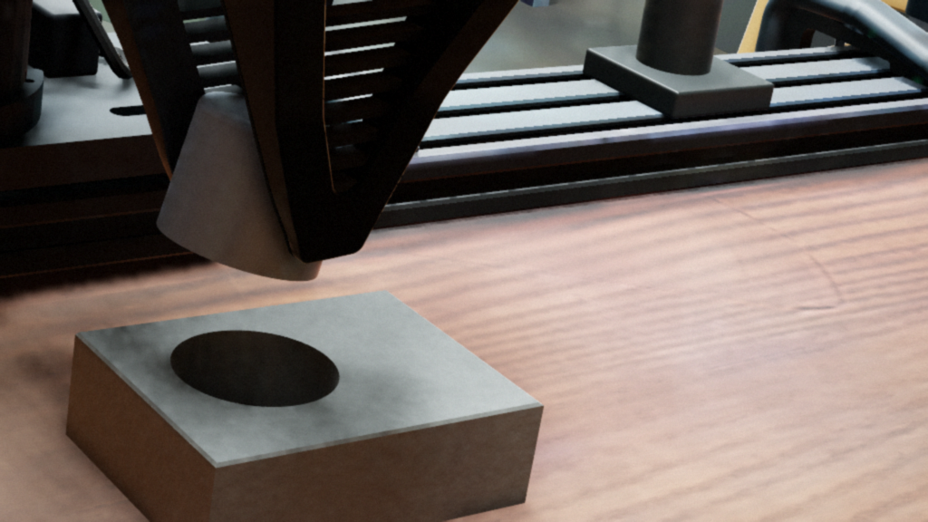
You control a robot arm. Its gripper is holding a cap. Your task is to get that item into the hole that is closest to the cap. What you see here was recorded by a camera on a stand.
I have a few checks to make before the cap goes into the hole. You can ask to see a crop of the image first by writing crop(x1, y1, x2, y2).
crop(30, 52, 500, 522)
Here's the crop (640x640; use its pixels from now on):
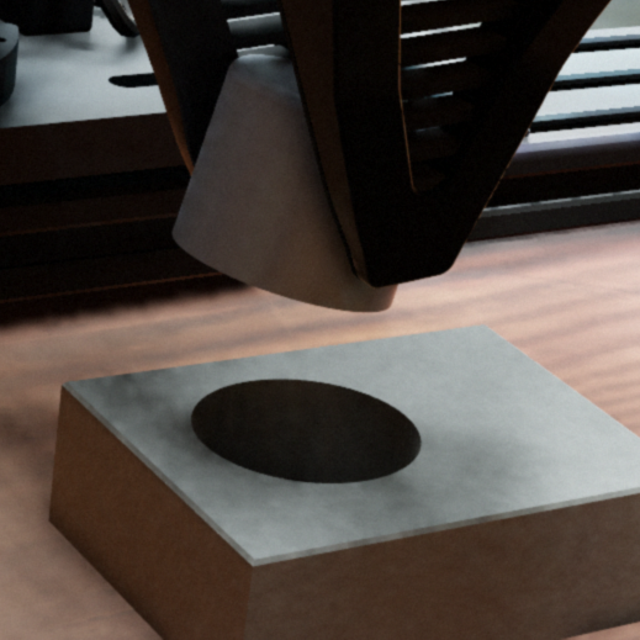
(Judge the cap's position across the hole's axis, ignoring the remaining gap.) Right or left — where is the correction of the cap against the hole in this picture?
Right
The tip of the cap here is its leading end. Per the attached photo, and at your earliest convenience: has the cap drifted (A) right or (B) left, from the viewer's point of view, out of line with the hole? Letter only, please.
B
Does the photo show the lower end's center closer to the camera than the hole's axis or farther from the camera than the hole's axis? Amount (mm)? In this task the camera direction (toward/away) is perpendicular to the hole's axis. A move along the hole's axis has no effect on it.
Farther, 2.7 mm
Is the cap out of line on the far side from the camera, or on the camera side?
On the far side from the camera, 2.7 mm.
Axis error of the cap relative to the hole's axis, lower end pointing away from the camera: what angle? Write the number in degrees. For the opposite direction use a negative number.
-9
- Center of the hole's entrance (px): (306, 429)
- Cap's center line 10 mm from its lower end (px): (305, 200)
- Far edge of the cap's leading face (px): (283, 240)
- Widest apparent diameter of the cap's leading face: 231 px
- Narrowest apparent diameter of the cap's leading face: 53 px
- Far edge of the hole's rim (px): (312, 381)
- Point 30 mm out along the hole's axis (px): (332, 235)
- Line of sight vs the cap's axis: 77°
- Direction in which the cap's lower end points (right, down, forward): [-0.33, 0.92, 0.20]
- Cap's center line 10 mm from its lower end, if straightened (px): (291, 200)
